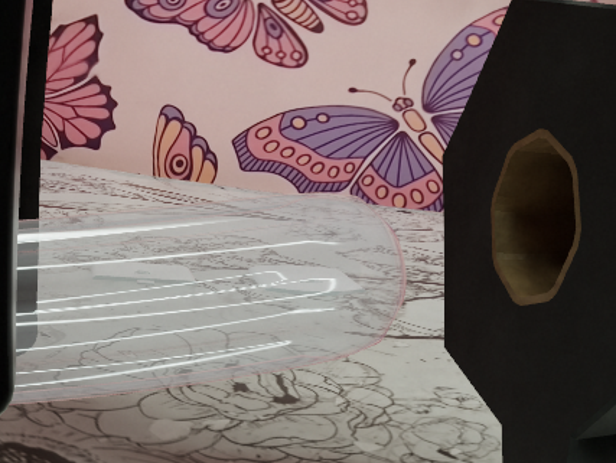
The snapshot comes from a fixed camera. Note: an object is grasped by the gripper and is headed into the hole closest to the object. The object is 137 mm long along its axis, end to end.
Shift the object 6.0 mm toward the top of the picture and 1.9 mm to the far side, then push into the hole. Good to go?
No. Tilt the object's back end 11° toward the top of the picture and 4° to the far side, pivoting on its leading end. Then make that move, and guide it straight in.
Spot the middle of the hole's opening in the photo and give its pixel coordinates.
(531, 218)
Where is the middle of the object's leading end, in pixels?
(393, 264)
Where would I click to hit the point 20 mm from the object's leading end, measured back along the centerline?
(215, 292)
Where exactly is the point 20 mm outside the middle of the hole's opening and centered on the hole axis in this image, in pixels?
(379, 209)
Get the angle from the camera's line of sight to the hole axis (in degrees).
59
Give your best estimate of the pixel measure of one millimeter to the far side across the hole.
4.2
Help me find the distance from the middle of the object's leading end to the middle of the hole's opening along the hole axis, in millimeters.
18.5
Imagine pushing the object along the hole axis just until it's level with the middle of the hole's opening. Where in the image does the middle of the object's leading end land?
(536, 268)
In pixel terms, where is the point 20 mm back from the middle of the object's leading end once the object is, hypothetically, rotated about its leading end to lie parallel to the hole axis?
(212, 254)
